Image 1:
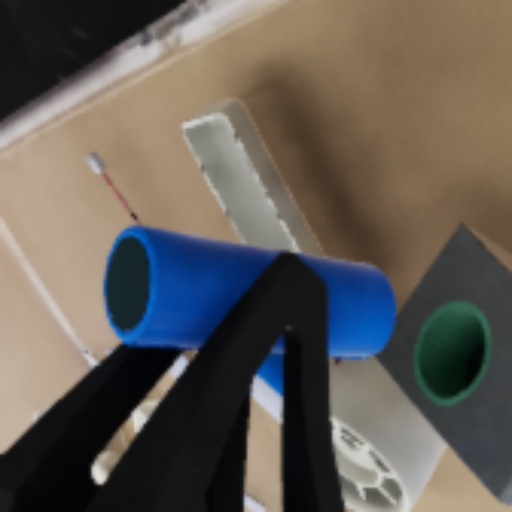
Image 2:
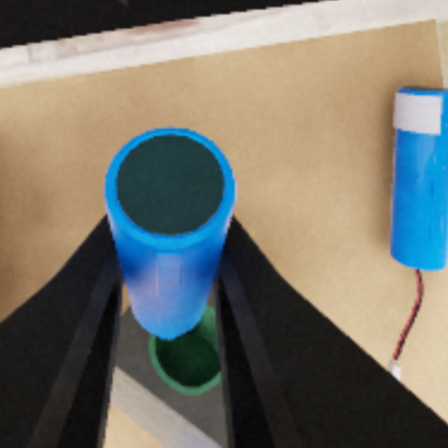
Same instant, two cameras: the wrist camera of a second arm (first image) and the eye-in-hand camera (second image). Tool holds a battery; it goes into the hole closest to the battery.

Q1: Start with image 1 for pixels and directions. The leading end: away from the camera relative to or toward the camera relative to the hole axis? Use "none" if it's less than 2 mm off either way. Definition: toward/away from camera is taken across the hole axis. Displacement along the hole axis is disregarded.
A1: Away

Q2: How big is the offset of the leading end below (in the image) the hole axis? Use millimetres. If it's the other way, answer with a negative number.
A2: -0.5

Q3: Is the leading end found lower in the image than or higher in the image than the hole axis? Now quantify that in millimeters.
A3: 0.5 mm higher

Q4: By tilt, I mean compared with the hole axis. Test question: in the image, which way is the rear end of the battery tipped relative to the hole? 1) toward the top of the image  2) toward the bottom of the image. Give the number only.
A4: 2
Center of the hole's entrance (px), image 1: [451, 352]
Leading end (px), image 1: [367, 312]
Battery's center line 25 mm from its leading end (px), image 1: [296, 304]
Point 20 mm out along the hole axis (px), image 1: [403, 331]
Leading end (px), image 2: [168, 295]
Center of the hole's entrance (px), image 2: [191, 344]
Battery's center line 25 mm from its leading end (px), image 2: [168, 270]
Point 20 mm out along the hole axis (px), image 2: [194, 315]
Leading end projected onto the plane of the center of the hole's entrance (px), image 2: [167, 336]
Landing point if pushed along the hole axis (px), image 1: [432, 342]

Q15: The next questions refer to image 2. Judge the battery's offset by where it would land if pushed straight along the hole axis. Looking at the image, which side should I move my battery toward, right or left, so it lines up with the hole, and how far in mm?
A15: Right, 7.7 mm

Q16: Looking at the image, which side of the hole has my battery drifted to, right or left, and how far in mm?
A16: Left, 7.7 mm
